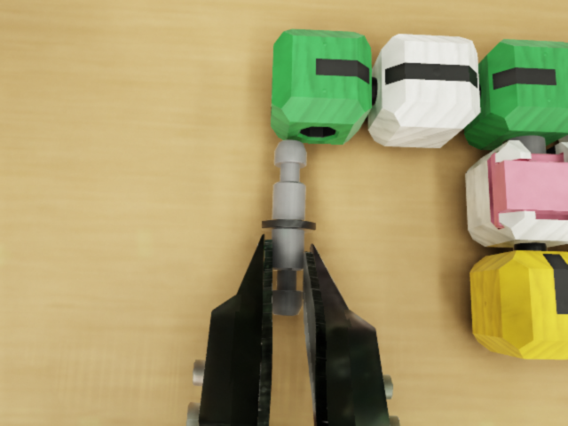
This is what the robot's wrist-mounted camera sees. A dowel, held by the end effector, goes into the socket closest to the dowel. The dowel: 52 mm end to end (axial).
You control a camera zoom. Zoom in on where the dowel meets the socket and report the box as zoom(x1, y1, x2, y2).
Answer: zoom(180, 120, 330, 270)
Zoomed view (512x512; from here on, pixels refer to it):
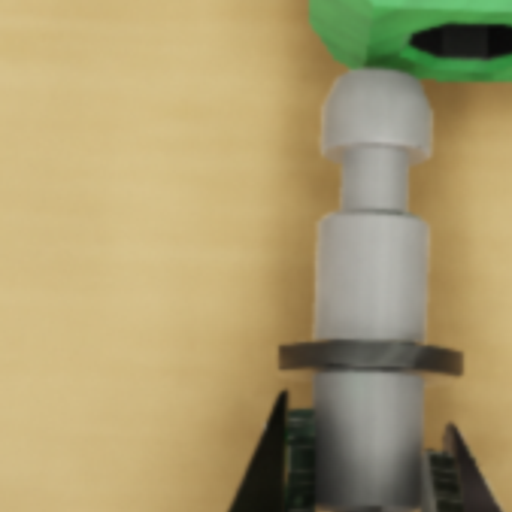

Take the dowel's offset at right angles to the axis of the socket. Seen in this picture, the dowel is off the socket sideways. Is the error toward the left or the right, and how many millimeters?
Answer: Toward the left, 8.3 mm

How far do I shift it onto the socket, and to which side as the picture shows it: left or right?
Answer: 8.3 mm to the right

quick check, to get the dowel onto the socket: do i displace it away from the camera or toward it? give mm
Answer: toward the camera, 2.0 mm

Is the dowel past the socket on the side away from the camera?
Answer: Yes

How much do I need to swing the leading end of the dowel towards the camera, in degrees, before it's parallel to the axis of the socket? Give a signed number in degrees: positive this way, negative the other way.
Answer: 0
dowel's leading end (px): (378, 79)
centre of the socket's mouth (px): (470, 45)
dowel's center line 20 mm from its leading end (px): (371, 297)
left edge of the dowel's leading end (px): (330, 78)
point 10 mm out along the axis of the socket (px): (468, 154)
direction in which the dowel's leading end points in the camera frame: [0.03, -0.99, 0.15]
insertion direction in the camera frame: [0.03, -0.99, 0.15]
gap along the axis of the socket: 2.6 mm
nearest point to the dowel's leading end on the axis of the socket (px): (470, 74)
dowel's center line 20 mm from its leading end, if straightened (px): (372, 297)
